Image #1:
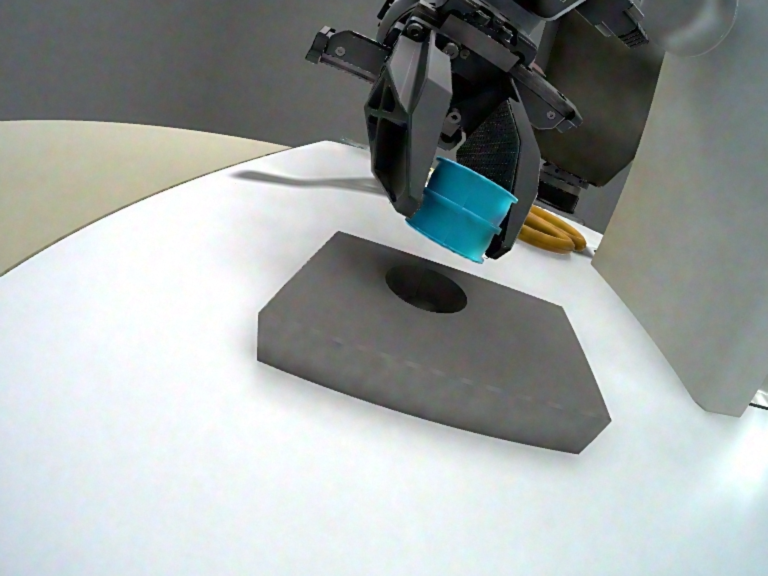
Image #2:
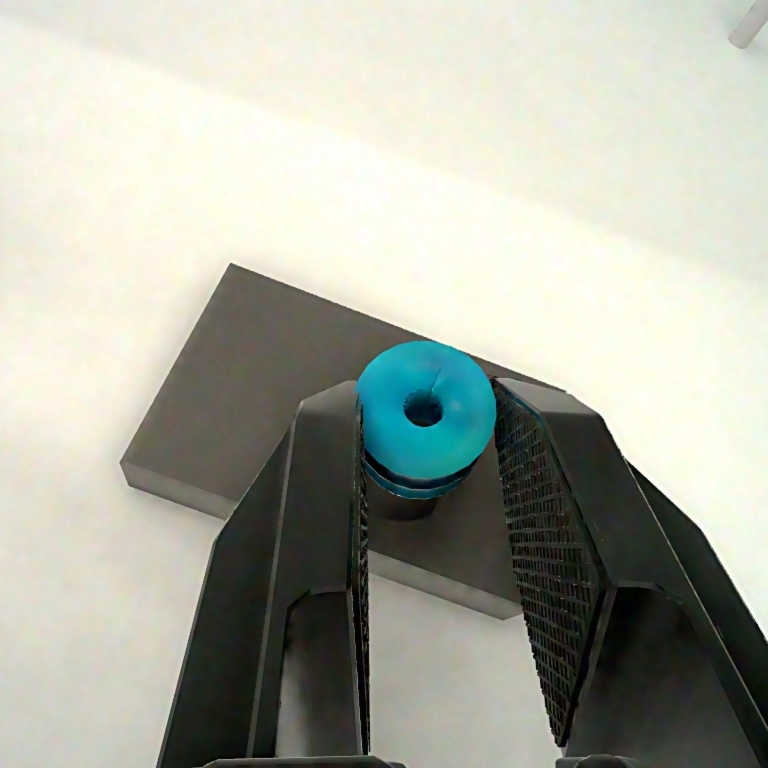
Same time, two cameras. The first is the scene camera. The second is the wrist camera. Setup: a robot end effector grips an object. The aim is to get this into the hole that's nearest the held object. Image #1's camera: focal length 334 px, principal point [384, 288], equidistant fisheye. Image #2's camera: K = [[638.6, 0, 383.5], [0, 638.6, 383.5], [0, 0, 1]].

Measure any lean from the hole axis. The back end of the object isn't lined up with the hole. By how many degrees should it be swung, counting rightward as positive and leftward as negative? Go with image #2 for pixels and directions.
+12°
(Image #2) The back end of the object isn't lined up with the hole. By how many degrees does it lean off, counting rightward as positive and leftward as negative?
-12°
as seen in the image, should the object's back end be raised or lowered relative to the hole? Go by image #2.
it should be raised.
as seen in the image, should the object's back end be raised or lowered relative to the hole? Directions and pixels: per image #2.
it should be raised.
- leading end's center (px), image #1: [444, 240]
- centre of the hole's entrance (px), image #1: [427, 287]
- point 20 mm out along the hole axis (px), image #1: [454, 212]
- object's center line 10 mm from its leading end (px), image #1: [464, 202]
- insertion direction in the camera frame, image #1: [-0.25, 0.83, 0.50]
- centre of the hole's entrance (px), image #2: [399, 464]
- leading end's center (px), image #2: [418, 437]
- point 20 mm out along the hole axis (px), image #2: [430, 419]
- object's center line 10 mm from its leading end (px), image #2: [421, 419]
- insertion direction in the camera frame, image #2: [-0.22, 0.45, 0.86]
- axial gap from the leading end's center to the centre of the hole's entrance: 13 mm
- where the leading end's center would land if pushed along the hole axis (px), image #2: [399, 464]
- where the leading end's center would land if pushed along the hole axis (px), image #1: [426, 287]
